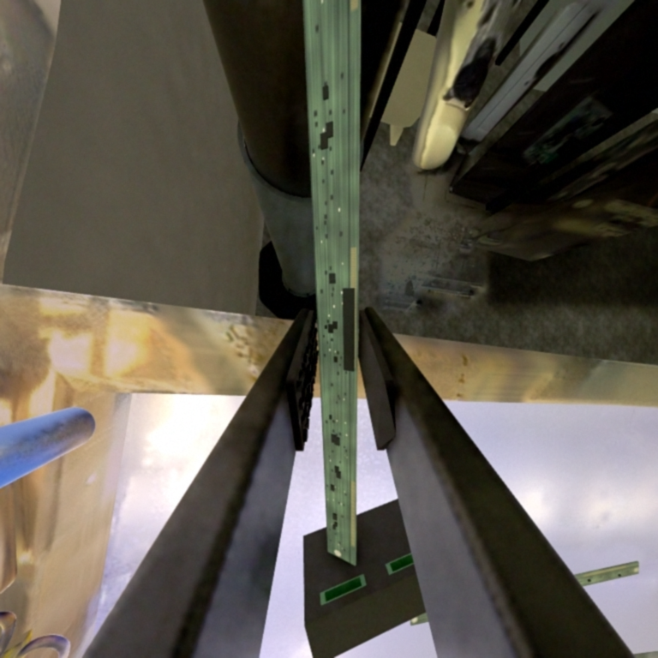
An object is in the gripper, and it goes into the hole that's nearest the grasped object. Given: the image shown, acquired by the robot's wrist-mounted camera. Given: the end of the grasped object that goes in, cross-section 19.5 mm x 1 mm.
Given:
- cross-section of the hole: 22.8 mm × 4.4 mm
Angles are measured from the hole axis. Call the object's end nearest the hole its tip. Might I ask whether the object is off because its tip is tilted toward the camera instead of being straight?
No
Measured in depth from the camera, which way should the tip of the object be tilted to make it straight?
Toward the camera
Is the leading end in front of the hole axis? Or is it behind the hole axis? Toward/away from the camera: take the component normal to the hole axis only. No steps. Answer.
Behind
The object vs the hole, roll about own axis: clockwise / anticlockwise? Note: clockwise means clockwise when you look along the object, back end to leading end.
Clockwise
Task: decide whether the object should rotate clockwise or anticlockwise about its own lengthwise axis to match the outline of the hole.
Anticlockwise
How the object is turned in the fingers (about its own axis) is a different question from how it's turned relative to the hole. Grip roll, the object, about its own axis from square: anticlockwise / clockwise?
Clockwise
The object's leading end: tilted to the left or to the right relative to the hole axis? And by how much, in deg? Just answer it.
Left, 8°
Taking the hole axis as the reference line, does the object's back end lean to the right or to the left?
Right
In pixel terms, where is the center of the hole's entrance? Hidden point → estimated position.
(343, 589)
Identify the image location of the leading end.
(341, 557)
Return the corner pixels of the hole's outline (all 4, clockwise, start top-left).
(324, 592), (359, 576), (361, 585), (325, 602)
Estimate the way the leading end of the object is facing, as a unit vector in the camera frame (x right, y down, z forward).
[0.03, 0.97, 0.25]
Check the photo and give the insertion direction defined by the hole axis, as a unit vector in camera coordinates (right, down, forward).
[0.23, 0.97, 0.04]
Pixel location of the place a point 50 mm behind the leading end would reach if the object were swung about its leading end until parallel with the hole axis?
(323, 487)
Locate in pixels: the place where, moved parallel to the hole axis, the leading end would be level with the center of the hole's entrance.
(342, 562)
